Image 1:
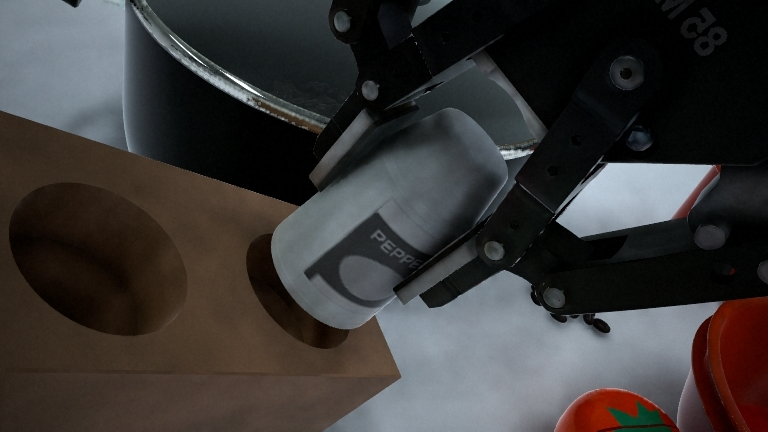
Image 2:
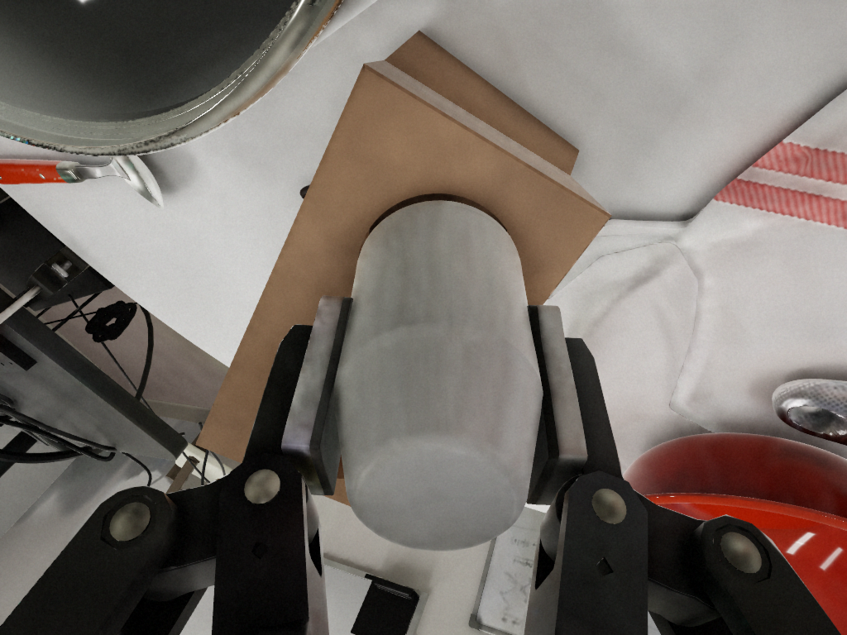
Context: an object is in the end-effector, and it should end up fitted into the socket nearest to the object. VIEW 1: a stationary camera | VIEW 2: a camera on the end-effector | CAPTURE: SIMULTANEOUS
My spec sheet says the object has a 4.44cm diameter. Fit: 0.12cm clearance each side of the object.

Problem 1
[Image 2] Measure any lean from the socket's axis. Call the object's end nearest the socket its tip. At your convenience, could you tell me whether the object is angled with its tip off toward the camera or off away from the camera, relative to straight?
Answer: Toward

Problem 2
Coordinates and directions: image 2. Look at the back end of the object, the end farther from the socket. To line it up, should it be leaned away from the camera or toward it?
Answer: Toward it

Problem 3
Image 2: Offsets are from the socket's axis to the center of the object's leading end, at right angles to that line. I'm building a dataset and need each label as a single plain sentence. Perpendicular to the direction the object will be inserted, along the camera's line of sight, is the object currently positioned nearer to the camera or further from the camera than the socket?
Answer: It is positioned nearer to the camera.

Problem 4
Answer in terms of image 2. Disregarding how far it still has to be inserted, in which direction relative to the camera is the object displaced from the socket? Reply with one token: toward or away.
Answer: toward
